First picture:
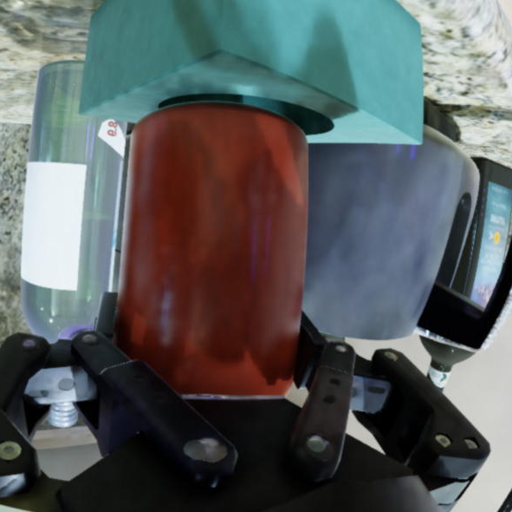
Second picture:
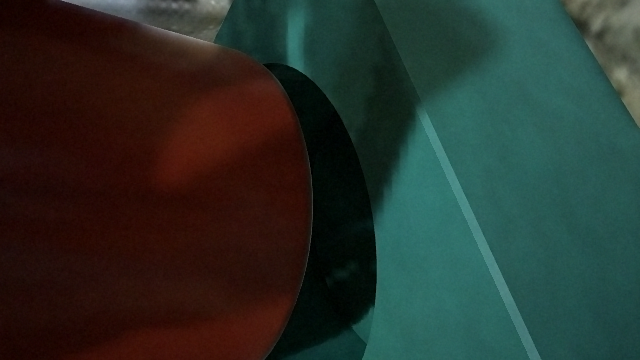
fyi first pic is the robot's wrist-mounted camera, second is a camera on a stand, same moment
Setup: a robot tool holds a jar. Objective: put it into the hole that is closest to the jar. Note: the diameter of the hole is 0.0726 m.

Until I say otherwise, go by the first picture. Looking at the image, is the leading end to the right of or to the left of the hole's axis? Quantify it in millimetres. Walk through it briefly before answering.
Leading end at [219, 133], hole at [246, 117]
Gap along the axis ≈ 8.0 mm
Pushed straight in, it lands at [221, 114]
Its miss has a component of 24.9 px to the left
Scale that way ≈ 2.43 px/mm
Offset = 24.9 / 2.43 = 10.2 mm
=> 10.2 mm left

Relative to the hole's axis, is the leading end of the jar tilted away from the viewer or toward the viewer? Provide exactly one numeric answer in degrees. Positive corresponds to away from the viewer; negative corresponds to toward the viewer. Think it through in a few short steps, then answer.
If it were straight, the jar would be seen about 81° from end-on
It's seen about 70° from end-on
Its rear end leans 81 - 70 = 11° toward the viewer, so its leading end points away from the viewer
=> 11
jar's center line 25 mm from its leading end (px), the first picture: [217, 192]
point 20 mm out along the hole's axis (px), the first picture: [241, 165]
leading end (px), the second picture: [214, 216]
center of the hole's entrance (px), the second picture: [268, 235]
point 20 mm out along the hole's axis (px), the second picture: [178, 247]
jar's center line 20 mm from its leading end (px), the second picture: [127, 211]
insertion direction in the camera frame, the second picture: [0.83, -0.06, 0.56]
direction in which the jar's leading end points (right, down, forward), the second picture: [0.74, 0.09, 0.66]
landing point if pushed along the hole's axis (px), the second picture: [247, 213]
